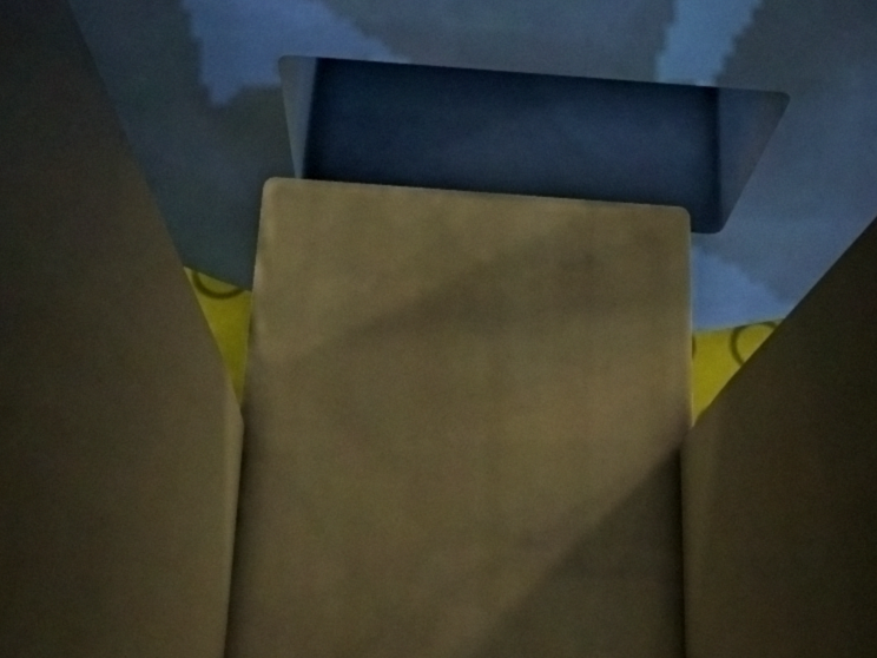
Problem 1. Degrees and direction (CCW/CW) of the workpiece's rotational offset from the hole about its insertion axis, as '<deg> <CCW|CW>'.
2.6 CW
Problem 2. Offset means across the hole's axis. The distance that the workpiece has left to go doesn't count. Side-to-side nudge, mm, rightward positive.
3.1 mm
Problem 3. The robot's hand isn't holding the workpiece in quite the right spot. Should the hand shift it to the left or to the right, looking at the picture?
It should shift it to the right.
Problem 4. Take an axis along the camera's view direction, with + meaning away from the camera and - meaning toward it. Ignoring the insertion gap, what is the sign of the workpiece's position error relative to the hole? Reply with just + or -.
-
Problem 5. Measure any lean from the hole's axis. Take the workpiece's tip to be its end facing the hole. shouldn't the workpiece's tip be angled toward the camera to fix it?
no
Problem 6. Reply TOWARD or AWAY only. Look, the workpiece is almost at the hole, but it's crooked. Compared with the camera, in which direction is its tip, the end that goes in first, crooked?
TOWARD
